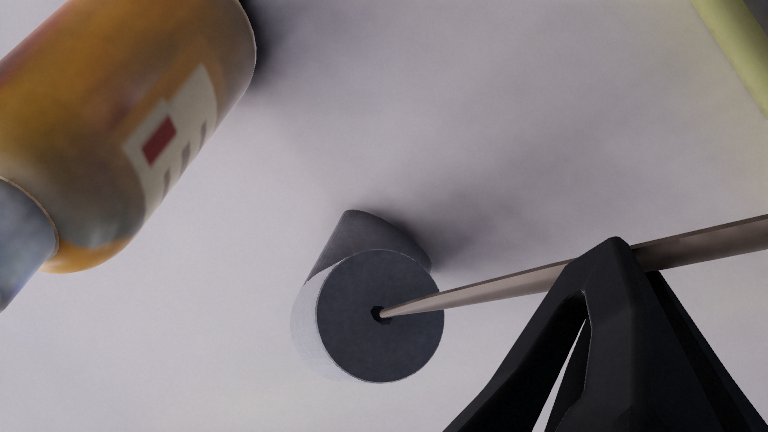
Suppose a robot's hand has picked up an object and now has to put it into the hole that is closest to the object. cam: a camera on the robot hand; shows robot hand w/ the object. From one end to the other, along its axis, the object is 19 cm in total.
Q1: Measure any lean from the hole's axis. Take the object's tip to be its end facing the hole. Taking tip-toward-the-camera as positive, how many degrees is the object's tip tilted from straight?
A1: 9.0 degrees
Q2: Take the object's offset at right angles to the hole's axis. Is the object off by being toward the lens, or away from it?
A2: Toward the lens, 3 mm.
